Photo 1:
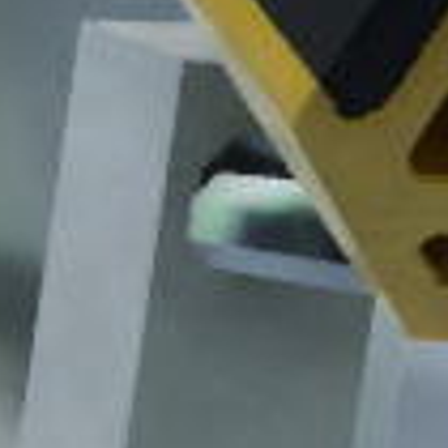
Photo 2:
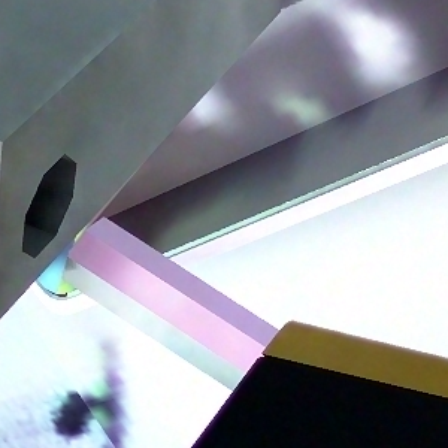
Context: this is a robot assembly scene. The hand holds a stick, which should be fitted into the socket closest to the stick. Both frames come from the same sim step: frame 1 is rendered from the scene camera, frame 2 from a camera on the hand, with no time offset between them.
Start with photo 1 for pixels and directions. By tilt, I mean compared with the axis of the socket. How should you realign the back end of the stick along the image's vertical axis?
Tilt it down
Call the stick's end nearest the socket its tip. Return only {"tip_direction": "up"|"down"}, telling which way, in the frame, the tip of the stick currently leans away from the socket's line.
{"tip_direction": "down"}
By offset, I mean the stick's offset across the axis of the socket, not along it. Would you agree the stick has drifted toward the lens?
Yes
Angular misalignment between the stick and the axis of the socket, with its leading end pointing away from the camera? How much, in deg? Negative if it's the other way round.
8.8
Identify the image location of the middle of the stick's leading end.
(231, 221)
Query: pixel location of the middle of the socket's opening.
(250, 196)
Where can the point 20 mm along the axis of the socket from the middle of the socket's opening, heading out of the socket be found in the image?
(401, 258)
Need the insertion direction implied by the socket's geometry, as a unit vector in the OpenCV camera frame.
[-0.52, -0.21, 0.83]
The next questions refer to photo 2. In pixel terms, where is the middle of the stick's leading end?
(87, 250)
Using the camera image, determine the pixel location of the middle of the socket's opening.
(49, 206)
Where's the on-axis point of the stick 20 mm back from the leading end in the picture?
(251, 357)
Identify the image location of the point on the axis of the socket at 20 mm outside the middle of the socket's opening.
(236, 280)
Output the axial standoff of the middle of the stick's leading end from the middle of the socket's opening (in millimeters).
4 mm
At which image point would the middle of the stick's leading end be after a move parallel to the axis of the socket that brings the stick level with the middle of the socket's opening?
(51, 236)
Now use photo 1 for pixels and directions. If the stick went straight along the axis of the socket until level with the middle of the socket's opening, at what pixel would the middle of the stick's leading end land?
(202, 209)
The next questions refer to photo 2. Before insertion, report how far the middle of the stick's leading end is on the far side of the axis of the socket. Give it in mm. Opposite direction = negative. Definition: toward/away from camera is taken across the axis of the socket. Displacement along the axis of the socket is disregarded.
4
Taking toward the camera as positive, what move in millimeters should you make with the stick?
4 mm
